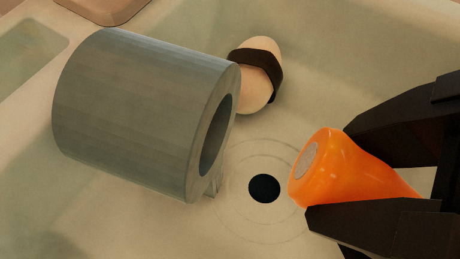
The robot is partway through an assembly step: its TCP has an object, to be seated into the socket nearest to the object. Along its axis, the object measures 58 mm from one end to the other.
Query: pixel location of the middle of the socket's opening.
[216, 134]
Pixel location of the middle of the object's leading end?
[304, 159]
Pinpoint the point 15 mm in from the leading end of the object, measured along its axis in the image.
[339, 178]
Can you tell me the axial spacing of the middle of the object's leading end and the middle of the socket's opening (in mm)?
35.4
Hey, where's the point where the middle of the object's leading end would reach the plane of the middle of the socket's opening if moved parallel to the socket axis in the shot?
[217, 130]
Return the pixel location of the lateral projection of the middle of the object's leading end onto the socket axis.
[303, 164]
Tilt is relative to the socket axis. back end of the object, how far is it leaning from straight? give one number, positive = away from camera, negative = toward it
+13°
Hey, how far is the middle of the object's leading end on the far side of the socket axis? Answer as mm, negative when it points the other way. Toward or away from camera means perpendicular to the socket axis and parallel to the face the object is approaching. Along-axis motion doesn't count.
-1.3
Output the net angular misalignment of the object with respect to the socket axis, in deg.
16
